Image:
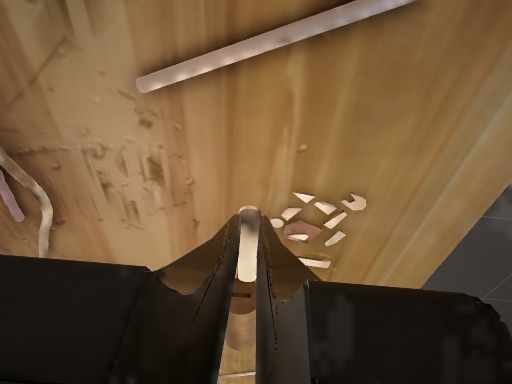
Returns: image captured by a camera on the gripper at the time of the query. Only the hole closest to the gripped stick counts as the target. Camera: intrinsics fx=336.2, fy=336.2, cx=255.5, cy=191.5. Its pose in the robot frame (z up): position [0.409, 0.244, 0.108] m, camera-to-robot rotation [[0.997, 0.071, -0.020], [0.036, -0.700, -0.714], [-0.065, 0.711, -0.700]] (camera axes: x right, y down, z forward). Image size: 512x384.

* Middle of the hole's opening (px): (241,295)
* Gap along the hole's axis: 12.8 mm
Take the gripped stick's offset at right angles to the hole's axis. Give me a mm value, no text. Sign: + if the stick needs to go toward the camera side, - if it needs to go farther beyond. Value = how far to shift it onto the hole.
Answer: 2.1
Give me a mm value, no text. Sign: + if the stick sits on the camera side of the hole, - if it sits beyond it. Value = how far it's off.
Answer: -2.1
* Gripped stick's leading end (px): (246,280)
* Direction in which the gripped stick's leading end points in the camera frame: [-0.05, 0.70, 0.71]
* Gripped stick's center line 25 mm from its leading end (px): (248,254)
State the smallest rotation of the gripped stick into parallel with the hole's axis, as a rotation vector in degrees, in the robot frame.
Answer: [0, 0, 1]
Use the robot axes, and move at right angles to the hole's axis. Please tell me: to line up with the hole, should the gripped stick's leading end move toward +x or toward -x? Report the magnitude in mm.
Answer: 2.7 mm -x
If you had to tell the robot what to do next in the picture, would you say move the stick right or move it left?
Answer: I'd say move it left.
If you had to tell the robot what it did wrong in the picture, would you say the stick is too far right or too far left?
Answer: I'd say it's too far right.
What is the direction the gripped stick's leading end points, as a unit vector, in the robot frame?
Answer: [-0.01, -1.00, 0.01]
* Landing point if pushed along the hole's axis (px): (246,291)
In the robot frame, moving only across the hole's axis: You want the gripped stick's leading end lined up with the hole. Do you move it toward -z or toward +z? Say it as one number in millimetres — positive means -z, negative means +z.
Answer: -2.3
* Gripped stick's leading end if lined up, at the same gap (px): (241,283)
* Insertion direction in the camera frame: [-0.04, 0.70, 0.71]
